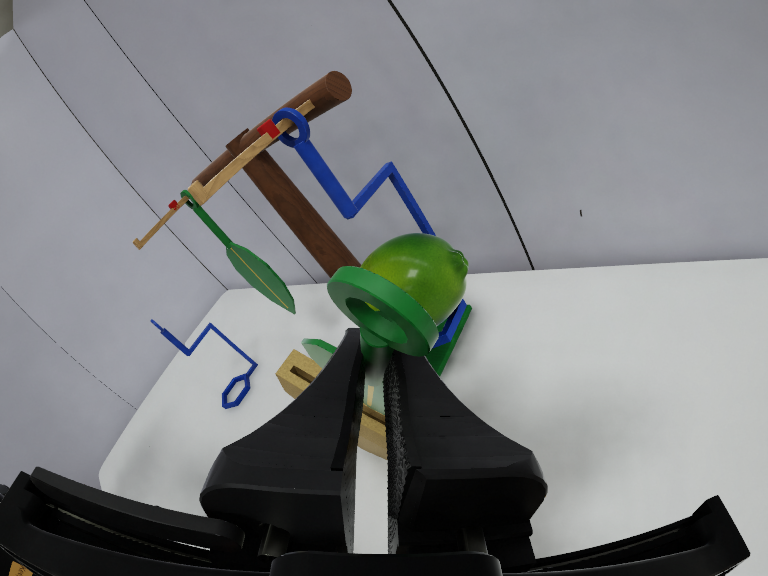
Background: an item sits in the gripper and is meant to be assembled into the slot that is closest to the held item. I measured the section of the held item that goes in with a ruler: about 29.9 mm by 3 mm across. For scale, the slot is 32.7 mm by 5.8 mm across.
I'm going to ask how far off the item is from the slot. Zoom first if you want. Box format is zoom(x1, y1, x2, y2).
zoom(280, 270, 480, 470)
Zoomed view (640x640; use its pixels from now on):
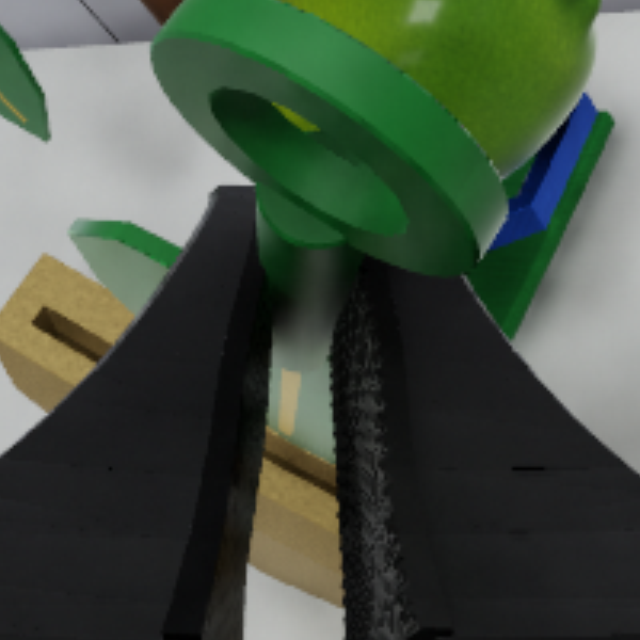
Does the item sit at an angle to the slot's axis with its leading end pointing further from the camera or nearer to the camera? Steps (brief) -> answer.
If it were straight, the item would be seen about 18° from end-on
It's seen about 6° from end-on
Its rear end leans 18 - 6 = 12° nearer to the camera, so its leading end points further from the camera
So: Further
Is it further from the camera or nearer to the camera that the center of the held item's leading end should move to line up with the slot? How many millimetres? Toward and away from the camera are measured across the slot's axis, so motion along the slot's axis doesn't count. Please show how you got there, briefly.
Leading end at (289, 433), slot at (287, 456)
Gap along the axis ≈ 8.3 mm
Pushed straight in, it lands at (288, 445)
Its miss has a component of 11.1 px further from the camera
Scale that way ≈ 4.43 px/mm
Offset = 11.1 / 4.43 = 2.5 mm
So: 2.5 mm nearer
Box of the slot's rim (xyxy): [214, 409, 361, 503]
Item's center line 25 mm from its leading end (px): (290, 419)
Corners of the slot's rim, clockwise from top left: (227, 409), (361, 481), (348, 503), (214, 431)
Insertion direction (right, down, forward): [-0.04, 0.59, 0.81]
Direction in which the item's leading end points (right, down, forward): [-0.05, 0.40, 0.91]
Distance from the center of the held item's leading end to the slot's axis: 2.5 mm
